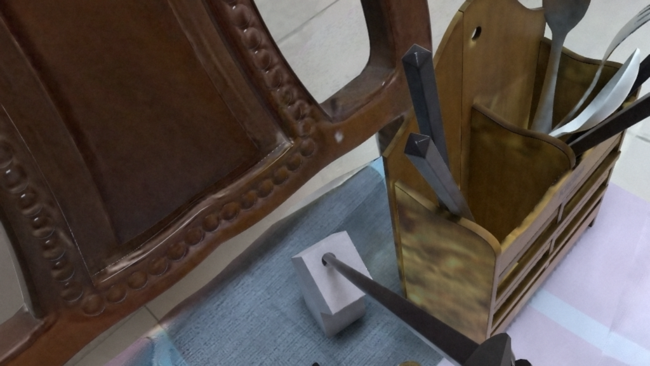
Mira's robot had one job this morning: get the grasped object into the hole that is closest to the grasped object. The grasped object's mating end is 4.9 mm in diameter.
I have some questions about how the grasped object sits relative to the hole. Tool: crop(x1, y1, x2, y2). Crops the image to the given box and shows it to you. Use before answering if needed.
crop(280, 220, 380, 320)
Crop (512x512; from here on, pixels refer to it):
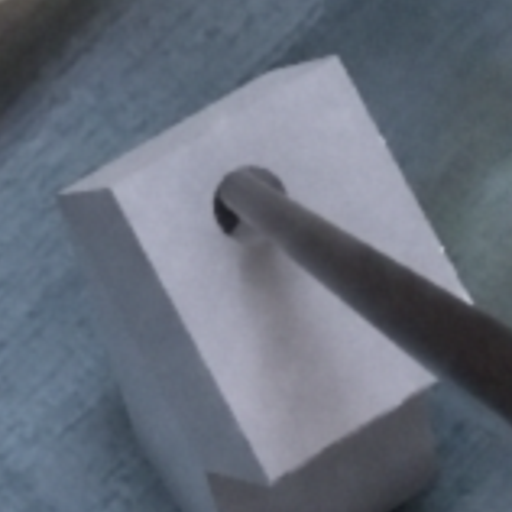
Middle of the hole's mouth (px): [251, 204]
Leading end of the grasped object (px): [236, 189]
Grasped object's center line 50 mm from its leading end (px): [325, 251]
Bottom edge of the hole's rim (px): [255, 244]
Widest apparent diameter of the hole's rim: 79 px
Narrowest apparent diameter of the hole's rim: 75 px
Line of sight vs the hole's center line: 16°
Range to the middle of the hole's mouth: 33.8 cm
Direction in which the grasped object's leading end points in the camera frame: [-0.17, 0.01, 0.98]
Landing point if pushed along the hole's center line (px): [234, 189]
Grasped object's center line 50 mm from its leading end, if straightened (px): [368, 174]
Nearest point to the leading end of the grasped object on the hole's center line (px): [253, 204]
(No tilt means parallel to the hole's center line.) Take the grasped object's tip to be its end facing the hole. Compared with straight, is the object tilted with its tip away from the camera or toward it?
It's tilted with its tip away from the camera.
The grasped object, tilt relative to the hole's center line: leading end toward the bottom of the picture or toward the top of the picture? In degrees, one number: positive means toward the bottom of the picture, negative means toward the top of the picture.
-8
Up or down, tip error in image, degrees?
Up 8°
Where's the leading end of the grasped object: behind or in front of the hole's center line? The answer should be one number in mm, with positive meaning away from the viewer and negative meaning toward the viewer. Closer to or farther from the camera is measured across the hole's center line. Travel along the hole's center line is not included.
-2
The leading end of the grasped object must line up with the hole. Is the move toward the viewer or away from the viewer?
Away
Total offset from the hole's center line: 3 mm
